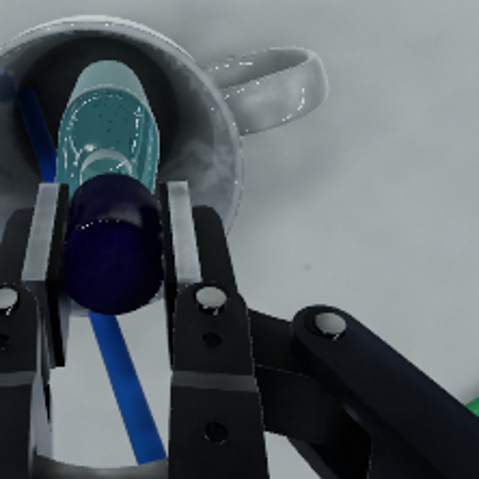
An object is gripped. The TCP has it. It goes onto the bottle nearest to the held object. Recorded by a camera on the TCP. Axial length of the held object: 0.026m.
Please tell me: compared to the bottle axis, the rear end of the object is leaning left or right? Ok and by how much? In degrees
0.7° left
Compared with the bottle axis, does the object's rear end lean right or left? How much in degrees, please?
0.7° left
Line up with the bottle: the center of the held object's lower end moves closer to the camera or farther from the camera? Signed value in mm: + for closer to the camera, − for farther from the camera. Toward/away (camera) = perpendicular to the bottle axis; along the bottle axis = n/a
0
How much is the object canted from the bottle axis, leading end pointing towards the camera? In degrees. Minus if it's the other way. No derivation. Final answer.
6.8
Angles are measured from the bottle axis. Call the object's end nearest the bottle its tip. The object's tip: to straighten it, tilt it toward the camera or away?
Away, by 6.8°.
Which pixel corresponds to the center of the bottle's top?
(107, 174)
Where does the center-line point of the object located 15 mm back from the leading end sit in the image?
(111, 243)
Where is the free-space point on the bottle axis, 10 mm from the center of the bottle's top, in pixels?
(107, 184)
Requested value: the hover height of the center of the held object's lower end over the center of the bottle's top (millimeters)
34
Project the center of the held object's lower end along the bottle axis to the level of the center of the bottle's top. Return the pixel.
(113, 176)
